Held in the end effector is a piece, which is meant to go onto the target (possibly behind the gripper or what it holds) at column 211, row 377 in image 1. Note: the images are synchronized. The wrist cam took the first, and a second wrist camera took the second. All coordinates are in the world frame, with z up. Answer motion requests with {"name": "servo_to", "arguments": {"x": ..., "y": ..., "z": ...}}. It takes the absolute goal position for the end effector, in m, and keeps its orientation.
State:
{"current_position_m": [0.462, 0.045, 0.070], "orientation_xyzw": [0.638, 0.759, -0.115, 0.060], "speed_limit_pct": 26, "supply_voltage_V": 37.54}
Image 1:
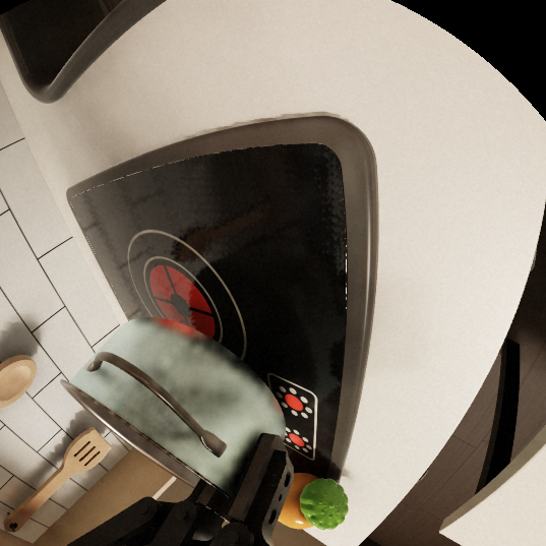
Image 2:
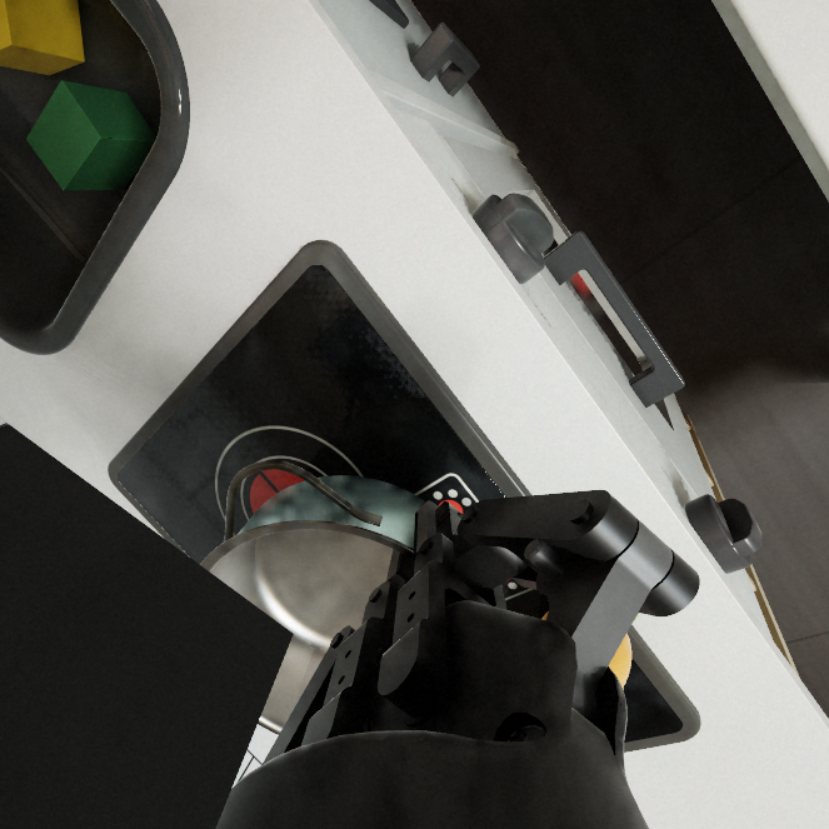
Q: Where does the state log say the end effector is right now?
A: [0.462, 0.045, 0.070]
